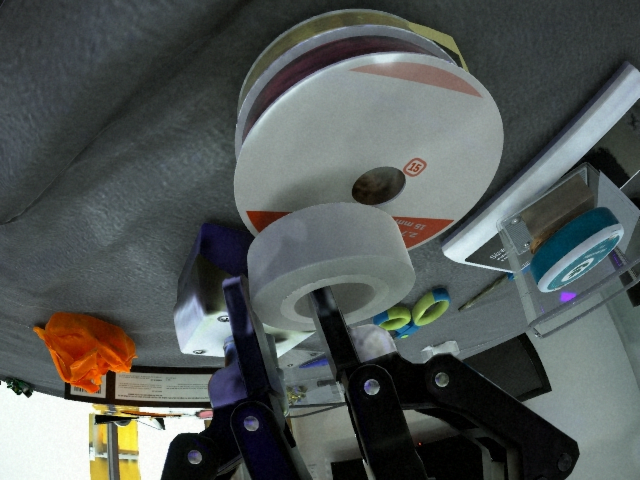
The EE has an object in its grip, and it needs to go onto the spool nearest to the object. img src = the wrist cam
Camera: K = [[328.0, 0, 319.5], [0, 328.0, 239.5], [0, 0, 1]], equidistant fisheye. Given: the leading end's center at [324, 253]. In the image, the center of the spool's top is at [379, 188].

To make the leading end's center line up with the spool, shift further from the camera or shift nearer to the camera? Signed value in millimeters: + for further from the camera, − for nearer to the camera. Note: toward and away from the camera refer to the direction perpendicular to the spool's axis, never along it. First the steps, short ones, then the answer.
Leading end at [324, 253], spool at [379, 188]
Gap along the axis ≈ 12.7 mm
Pushed straight on, it lands at [318, 225]
Its miss has a component of 17.4 px further from the camera
Scale that way ≈ 1.76 px/mm
Offset = 17.4 / 1.76 = 9.9 mm
Answer: -9.9
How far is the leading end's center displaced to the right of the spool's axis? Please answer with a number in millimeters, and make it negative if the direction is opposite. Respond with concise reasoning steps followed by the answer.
Leading end at [324, 253], spool at [379, 188]
Gap along the axis ≈ 12.7 mm
Pushed straight on, it lands at [318, 225]
Its miss has a component of 69.1 px to the left
Scale that way ≈ 2.78 px/mm
Offset = 69.1 / 2.78 = 24.9 mm
Answer: -24.9
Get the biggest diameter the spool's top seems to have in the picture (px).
279 px
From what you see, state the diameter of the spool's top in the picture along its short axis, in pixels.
198 px
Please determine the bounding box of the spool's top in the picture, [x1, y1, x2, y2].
[233, 53, 503, 265]
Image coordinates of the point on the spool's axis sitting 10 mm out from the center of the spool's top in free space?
[388, 210]
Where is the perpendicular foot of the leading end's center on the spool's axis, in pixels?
[390, 216]
